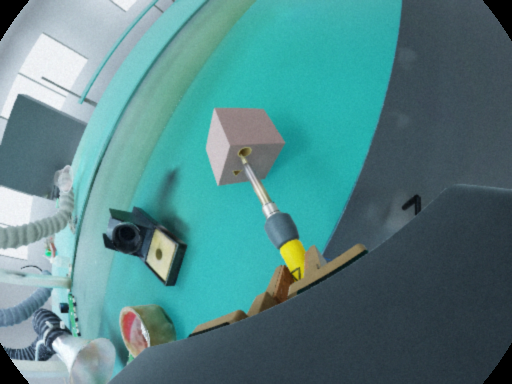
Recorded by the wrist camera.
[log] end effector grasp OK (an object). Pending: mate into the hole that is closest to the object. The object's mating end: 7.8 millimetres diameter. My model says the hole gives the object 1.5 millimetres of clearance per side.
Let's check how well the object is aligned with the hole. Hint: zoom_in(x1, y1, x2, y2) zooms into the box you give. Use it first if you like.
zoom_in(190, 110, 290, 210)
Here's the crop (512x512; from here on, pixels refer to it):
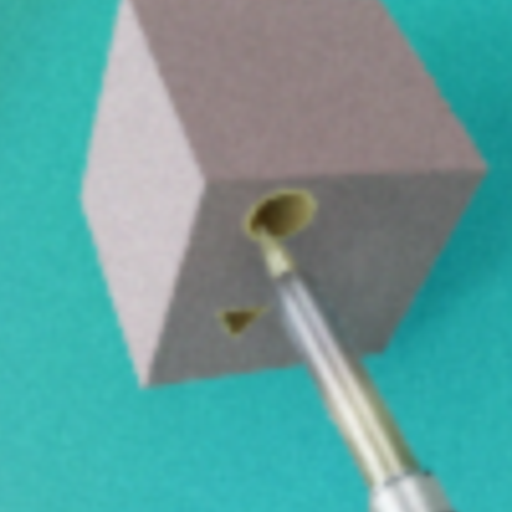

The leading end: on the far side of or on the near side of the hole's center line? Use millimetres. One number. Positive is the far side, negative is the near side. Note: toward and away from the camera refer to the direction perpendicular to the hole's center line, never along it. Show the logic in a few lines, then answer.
Leading end at (259, 226), hole at (280, 216)
Gap along the axis ≈ 1.1 mm
Pushed straight in, it lands at (257, 221)
Its miss has a component of 4.9 px to the near side
Scale that way ≈ 3.56 px/mm
Offset = 4.9 / 3.56 = 1.4 mm
=> -1.4

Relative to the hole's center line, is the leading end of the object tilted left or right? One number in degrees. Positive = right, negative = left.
-3

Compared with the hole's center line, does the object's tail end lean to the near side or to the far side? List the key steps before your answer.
If it were straight, the object would be seen about 53° from end-on
It's seen about 46° from end-on
Its tail end leans 53 - 46 = 7° to the near side, so its leading end points to the far side
=> Near side

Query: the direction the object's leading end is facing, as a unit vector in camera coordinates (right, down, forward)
[-0.39, -0.75, 0.54]

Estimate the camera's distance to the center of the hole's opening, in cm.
17.8 cm

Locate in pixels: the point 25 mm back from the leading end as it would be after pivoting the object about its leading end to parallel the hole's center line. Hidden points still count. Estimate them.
(312, 344)
